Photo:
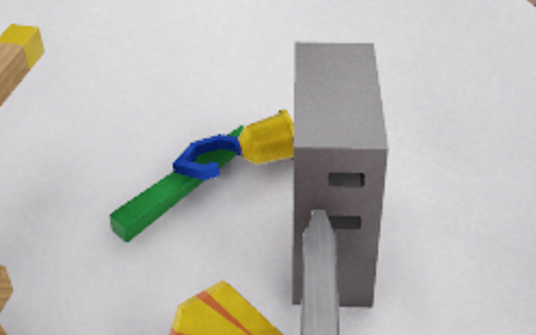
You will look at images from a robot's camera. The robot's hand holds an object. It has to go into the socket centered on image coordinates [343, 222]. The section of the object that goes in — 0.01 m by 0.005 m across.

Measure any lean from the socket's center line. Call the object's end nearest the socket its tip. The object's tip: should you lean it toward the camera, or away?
toward

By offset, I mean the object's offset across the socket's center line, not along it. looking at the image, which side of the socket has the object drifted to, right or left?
left

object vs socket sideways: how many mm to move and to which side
7.6 mm, right

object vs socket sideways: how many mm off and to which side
7.6 mm, left

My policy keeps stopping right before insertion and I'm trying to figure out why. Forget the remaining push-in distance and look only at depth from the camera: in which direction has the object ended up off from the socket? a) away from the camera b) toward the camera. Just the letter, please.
b
